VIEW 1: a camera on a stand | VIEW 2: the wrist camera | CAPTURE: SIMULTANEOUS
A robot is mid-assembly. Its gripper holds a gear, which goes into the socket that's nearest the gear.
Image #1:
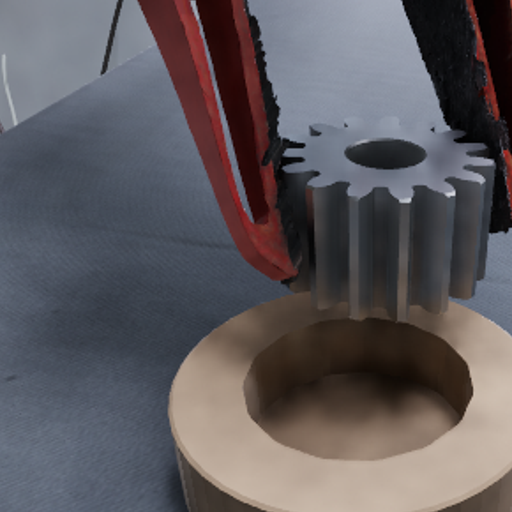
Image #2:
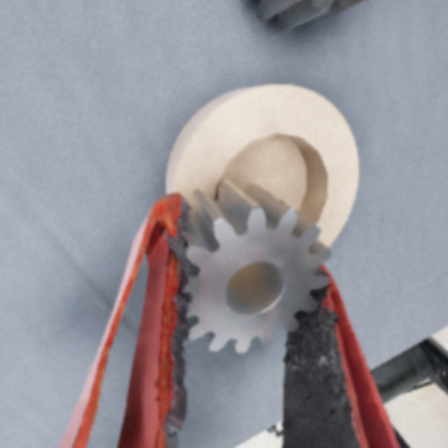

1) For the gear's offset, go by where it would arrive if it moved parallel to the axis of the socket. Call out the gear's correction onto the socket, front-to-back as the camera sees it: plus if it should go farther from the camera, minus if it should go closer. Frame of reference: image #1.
-22.6 mm
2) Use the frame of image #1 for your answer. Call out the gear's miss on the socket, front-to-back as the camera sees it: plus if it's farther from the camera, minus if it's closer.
+22.6 mm
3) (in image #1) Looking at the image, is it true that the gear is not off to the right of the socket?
No
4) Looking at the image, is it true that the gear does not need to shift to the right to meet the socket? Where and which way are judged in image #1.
Yes
